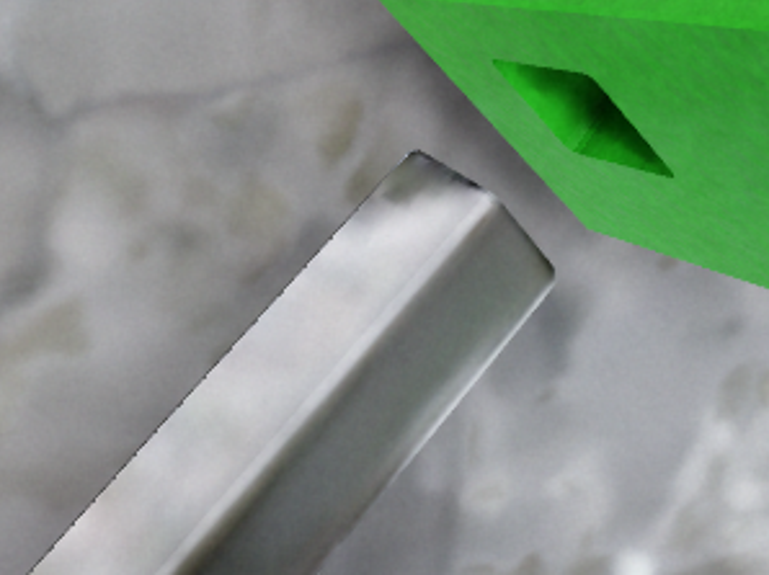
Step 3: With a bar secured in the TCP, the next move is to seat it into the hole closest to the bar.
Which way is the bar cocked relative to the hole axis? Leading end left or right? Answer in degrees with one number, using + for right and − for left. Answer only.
5
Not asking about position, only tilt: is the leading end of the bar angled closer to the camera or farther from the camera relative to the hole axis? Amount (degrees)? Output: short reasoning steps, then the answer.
If it were straight, the bar would be seen about 77° from end-on
It's seen about 81° from end-on
Its back end leans 81 - 77 = 4° farther from the camera, so its leading end points closer to the camera
Answer: 4° closer
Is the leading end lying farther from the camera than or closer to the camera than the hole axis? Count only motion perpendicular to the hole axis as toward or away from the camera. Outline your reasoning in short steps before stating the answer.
Leading end at (486, 208), hole at (579, 116)
Gap along the axis ≈ 13.7 mm
Pushed straight in, it lands at (559, 107)
Its miss has a component of 4.9 px farther from the camera
Scale that way ≈ 3.07 px/mm
Offset = 4.9 / 3.07 = 1.6 mm
Answer: Farther
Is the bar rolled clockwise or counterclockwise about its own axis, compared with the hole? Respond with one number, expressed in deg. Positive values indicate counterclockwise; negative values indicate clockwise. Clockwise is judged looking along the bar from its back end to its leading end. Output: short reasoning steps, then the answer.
Across its leading end, its midline runs from (451, 165) to (520, 249)
Matched to the hole, that would run from (446, 162) to (525, 252)
So it's rolled about 8° clockwise
Answer: -8
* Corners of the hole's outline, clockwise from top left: (487, 57), (590, 74), (678, 179), (570, 152)
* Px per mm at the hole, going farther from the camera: 3.1
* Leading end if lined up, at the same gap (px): (507, 219)
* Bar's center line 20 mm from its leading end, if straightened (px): (370, 371)
